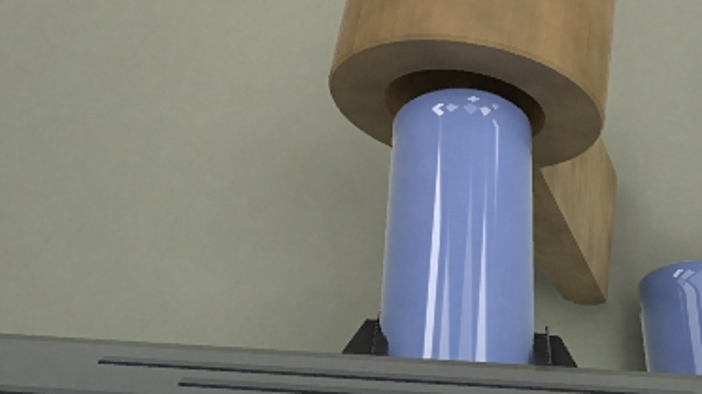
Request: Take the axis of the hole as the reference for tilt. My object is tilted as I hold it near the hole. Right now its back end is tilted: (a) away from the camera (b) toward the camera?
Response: b
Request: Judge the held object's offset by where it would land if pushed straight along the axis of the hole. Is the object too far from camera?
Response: No
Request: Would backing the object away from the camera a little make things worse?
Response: No
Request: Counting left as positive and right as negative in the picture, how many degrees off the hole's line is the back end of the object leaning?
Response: -6°
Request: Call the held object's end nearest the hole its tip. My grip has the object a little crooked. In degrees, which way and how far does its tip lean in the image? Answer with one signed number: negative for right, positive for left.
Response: 6°
